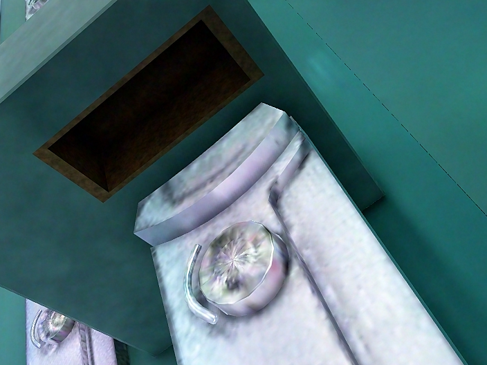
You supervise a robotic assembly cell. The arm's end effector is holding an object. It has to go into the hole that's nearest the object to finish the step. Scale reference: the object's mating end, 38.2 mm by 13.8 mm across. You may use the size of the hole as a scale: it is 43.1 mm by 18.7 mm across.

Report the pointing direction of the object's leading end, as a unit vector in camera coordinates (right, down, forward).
[-0.30, -0.62, 0.73]
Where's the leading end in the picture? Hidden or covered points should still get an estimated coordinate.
x=218, y=172
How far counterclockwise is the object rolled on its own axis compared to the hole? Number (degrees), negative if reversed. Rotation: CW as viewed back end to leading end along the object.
1
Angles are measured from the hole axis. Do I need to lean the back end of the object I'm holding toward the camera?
No.
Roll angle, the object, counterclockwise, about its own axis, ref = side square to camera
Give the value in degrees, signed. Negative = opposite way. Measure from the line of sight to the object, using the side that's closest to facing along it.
19
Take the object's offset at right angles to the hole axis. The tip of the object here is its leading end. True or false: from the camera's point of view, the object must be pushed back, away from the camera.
False
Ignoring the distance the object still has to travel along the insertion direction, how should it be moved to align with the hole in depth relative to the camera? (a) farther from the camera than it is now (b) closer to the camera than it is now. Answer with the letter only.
b
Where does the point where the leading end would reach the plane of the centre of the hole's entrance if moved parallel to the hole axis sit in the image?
x=198, y=127
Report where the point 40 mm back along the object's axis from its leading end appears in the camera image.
x=283, y=321
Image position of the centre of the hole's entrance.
x=151, y=113
